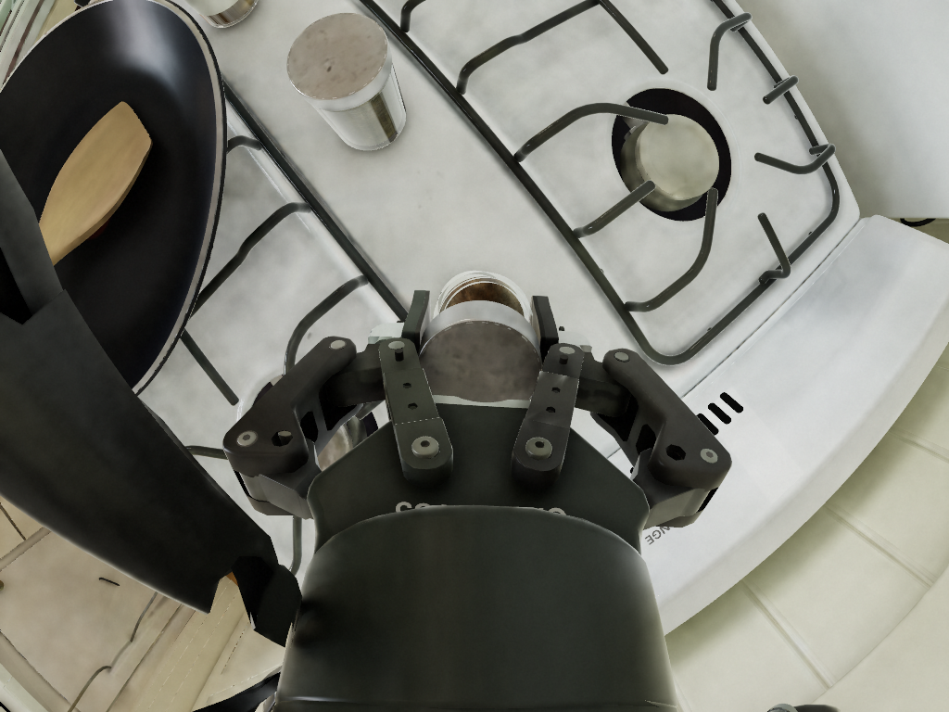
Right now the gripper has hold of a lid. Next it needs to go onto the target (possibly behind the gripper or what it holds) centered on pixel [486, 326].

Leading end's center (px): (479, 352)
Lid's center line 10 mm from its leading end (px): (479, 368)
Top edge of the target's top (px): (486, 277)
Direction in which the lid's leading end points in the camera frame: [0.02, -0.57, 0.82]

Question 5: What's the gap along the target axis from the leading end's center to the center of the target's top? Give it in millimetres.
Can't tell exactly when looking along the axis: about 0 to 16 mm. A side view would settle it.
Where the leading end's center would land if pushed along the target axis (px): (477, 347)
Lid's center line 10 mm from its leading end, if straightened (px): (481, 358)
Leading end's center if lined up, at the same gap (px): (488, 331)

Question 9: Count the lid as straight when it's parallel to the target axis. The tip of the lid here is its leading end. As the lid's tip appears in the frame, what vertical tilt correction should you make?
Tip tilted down

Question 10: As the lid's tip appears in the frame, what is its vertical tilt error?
Tip tilted up

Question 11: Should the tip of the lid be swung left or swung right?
It should be swung left.

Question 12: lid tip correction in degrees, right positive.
-3.7

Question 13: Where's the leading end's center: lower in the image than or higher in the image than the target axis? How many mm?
8 mm lower

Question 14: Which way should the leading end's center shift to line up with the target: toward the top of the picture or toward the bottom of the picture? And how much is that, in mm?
8 mm up

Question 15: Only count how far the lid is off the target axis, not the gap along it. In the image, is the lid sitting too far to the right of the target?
No

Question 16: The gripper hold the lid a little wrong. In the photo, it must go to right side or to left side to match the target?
Right side
